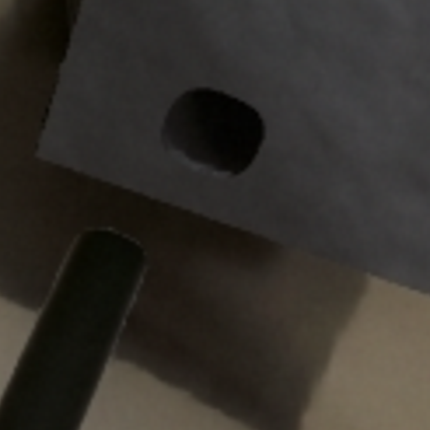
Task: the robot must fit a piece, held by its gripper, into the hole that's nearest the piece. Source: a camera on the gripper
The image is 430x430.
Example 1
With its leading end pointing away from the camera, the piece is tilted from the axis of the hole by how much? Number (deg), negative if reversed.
-2.8
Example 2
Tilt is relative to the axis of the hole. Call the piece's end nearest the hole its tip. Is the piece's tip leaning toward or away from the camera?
It's leaning toward the camera.
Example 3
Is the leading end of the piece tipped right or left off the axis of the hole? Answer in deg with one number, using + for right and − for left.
-1.2
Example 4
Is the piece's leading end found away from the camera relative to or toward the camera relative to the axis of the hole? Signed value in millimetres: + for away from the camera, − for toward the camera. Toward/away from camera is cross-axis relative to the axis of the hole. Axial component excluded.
0
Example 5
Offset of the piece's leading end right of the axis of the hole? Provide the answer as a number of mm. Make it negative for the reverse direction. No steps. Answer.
-4
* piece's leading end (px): [110, 253]
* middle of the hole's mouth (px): [212, 133]
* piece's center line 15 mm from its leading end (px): [68, 350]
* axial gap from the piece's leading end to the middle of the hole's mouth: 26 mm
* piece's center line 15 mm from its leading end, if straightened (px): [67, 343]
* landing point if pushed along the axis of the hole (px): [175, 117]
